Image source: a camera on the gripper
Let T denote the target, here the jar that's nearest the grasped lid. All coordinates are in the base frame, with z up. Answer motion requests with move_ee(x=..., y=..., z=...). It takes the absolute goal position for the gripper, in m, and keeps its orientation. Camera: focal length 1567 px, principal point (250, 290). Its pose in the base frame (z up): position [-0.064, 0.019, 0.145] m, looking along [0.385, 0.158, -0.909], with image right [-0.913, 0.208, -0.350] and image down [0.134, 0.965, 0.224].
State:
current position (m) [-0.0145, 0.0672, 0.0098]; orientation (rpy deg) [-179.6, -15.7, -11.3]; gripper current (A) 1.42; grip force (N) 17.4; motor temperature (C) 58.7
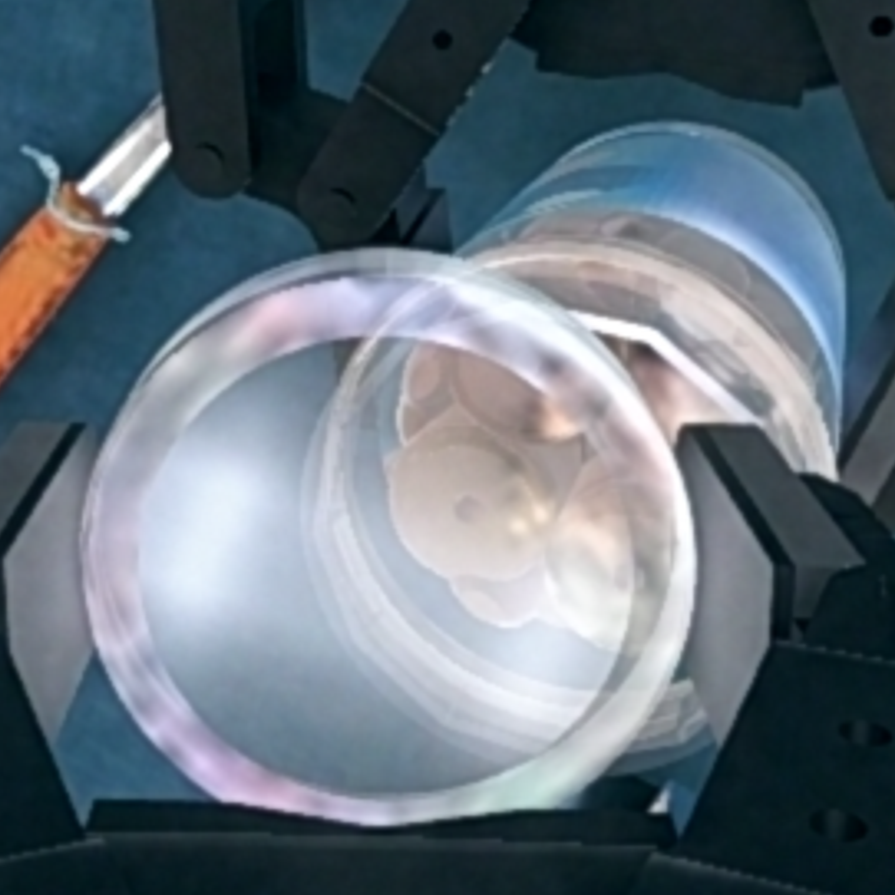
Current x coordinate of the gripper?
-0.0145
